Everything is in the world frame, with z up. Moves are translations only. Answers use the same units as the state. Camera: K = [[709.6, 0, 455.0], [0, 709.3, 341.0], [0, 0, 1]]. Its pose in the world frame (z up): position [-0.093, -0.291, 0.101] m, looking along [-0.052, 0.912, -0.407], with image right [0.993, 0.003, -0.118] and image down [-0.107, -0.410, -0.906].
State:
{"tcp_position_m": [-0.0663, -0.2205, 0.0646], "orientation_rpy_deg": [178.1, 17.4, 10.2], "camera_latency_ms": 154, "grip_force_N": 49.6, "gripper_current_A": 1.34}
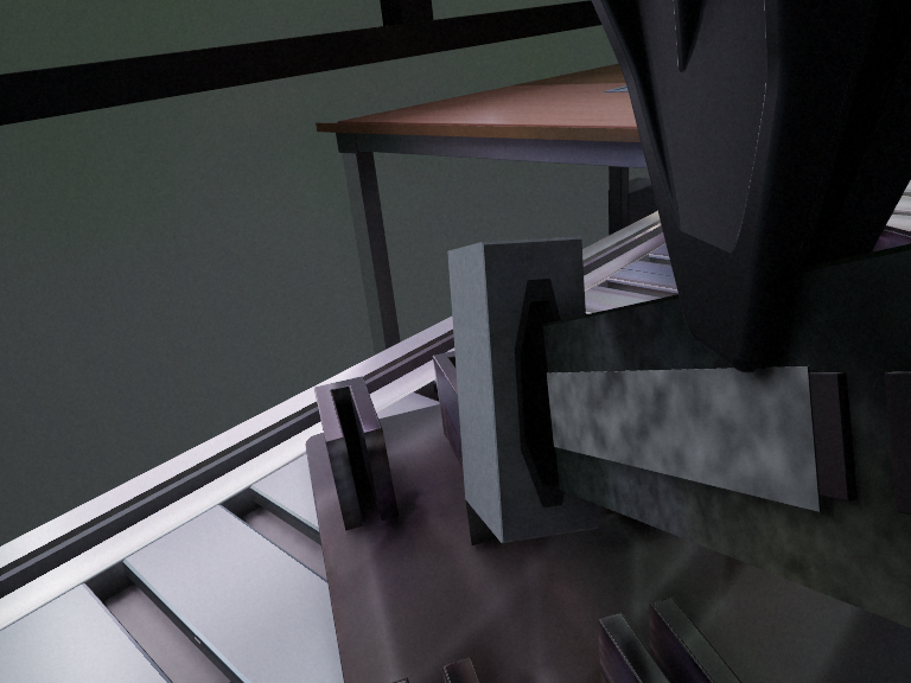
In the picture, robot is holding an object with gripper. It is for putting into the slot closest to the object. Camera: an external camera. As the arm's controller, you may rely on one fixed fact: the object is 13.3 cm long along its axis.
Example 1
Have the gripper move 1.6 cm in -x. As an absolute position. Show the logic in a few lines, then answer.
Now at [-0.0663, -0.2205, 0.0646]
Move by [-0.0160, 0.0000, 0.0000]
x: -0.0663 - 0.0160 = -0.0823
y: -0.2205 + 0.0000 = -0.2205
z: 0.0646 + 0.0000 = 0.0646
Answer: [-0.0823, -0.2205, 0.0646]

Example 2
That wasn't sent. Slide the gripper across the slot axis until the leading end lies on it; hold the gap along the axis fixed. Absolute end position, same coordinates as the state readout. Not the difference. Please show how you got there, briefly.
Now at [-0.0663, -0.2205, 0.0646]
Move by [-0.0002, 0.0005, 0.0015]
x: -0.0663 - 0.0002 = -0.0665
y: -0.2205 + 0.0005 = -0.2200
z: 0.0646 + 0.0015 = 0.0661
Answer: [-0.0665, -0.2200, 0.0661]
